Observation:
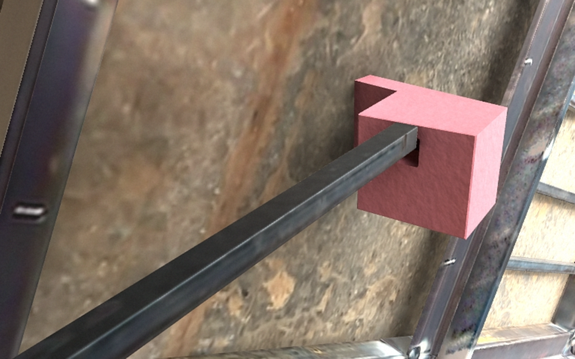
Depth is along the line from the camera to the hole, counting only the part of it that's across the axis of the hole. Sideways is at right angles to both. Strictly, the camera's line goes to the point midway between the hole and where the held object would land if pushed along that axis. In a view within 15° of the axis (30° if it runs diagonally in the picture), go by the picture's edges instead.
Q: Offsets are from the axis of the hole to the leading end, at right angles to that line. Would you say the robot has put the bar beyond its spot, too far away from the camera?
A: No

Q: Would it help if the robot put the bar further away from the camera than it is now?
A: Yes

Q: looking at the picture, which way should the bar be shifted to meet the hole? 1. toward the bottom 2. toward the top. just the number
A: 1

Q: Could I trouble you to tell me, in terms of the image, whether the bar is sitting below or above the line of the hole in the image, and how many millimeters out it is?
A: Above, 5.3 mm

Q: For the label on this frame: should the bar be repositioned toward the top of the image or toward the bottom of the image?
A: Bottom
